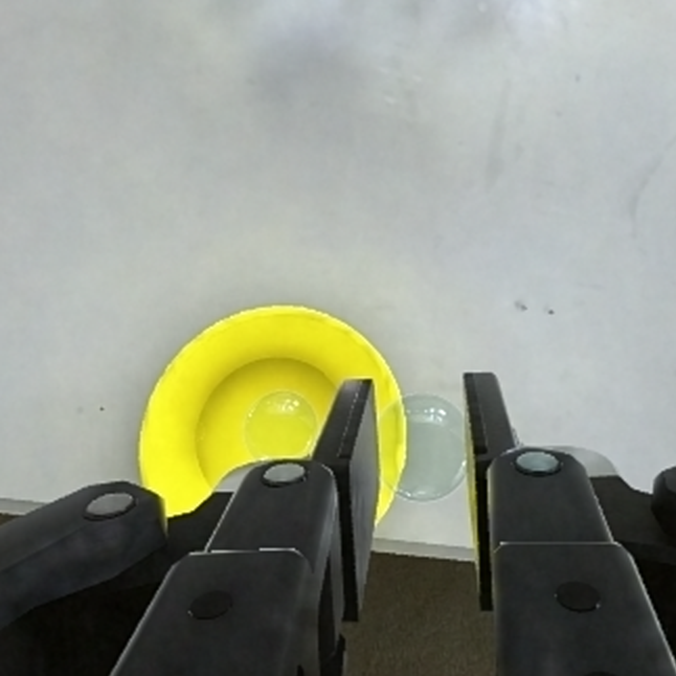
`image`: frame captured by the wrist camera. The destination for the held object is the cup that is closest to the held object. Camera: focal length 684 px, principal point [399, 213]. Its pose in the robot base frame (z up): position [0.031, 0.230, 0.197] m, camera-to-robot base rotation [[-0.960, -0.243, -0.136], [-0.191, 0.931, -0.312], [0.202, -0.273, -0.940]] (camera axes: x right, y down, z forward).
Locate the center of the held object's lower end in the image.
[422, 445]

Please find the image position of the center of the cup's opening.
[278, 437]

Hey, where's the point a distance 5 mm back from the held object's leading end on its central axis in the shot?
[421, 449]

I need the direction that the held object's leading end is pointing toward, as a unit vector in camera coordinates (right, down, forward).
[0.06, 0.16, 0.99]

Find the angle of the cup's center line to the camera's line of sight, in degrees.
3°

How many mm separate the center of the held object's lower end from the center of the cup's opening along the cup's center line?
Can't tell exactly from nearly end-on: probably 25 to 42 mm. A side view would help.

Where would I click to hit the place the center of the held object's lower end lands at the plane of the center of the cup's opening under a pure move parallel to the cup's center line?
[391, 439]

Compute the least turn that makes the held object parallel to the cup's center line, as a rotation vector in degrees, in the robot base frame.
[10, -13, 0]

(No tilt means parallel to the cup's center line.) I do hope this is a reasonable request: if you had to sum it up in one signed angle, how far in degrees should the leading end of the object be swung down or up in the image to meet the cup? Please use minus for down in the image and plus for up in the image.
-7°

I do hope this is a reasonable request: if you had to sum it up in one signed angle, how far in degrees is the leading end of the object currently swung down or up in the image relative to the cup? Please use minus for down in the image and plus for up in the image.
+7°

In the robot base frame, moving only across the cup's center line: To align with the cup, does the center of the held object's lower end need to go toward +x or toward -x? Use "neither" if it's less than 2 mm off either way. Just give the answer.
+x

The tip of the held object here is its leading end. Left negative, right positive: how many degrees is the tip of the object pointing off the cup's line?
15°

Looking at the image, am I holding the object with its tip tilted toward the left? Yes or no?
No

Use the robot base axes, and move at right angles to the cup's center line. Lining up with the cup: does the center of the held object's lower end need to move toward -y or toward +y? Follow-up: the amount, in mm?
+y, 5 mm

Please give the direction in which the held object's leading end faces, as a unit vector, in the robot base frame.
[-0.23, -0.17, -0.96]

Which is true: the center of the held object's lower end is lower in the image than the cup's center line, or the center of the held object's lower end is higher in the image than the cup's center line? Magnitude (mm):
0 mm

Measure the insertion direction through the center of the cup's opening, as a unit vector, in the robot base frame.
[0.00, 0.00, -1.00]
